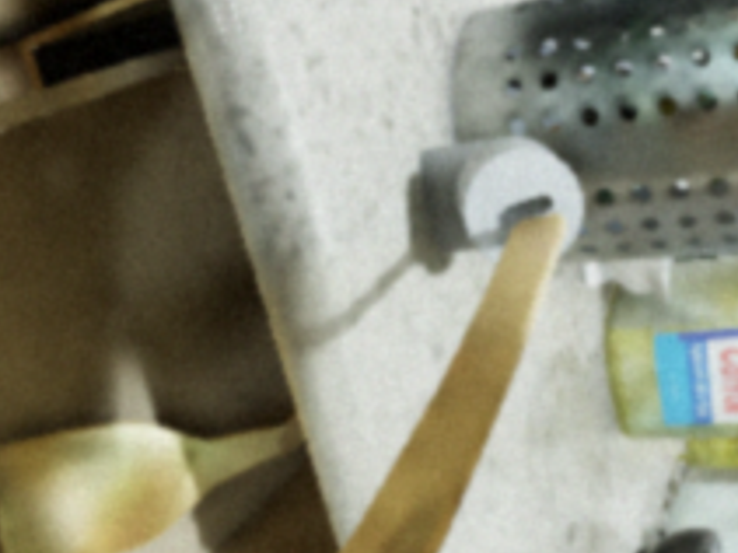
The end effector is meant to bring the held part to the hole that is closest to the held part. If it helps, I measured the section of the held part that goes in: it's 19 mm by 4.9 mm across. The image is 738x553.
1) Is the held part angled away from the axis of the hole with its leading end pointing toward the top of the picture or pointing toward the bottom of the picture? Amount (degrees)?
Up, 6°
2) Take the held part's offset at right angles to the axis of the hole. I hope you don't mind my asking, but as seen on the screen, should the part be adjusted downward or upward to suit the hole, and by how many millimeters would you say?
Upward, 2.0 mm
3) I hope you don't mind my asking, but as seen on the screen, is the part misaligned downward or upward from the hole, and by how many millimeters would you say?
Downward, 2.0 mm
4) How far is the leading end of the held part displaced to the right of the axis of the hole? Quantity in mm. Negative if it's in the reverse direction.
5.6
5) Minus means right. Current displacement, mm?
-5.6 mm
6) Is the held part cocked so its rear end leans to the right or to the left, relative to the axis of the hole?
Left
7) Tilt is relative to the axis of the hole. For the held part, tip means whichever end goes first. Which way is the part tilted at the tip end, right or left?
Right
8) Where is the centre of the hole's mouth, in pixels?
[524, 210]
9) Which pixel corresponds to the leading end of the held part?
[542, 221]
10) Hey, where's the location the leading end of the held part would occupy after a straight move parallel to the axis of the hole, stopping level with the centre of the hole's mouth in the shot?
[539, 217]
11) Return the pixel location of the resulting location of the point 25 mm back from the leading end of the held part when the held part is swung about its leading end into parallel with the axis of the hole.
[556, 241]
